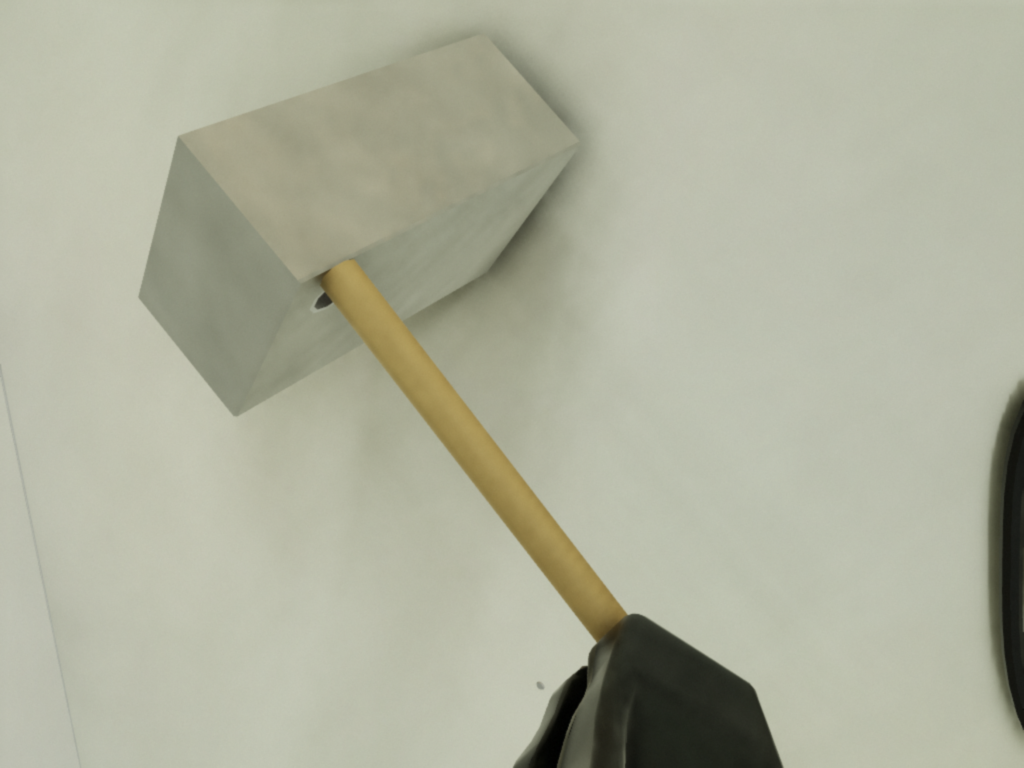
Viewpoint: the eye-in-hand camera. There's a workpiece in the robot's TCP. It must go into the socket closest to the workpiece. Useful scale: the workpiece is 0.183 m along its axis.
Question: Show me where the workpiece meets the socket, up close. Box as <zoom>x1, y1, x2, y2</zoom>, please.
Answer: <zoom>260, 230, 500, 470</zoom>
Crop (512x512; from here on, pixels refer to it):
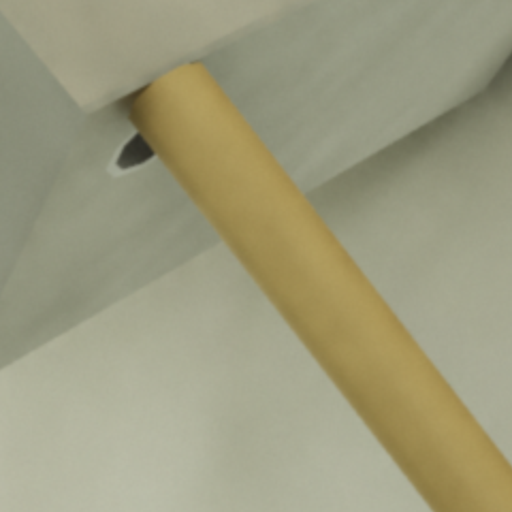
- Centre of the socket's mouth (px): [157, 135]
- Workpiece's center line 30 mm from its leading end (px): [421, 422]
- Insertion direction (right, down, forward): [-0.64, -0.76, 0.10]
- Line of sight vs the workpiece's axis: 67.2°
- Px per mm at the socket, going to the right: 13.4
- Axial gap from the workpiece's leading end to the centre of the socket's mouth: 0.5 mm
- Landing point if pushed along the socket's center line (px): [163, 88]
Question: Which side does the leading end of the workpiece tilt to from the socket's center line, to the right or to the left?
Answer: Right
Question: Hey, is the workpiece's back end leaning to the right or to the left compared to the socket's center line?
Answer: Left
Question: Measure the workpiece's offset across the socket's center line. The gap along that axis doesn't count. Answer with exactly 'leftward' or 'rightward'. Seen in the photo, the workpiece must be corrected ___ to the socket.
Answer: leftward
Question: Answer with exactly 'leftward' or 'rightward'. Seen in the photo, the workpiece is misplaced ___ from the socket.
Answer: rightward
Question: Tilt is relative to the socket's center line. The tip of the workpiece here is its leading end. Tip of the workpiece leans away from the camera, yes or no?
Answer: Yes
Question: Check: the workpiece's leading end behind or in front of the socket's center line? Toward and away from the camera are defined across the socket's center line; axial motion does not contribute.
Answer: In front
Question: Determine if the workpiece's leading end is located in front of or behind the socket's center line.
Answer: In front
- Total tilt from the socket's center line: 5.8°
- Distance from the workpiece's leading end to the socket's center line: 8.2 mm
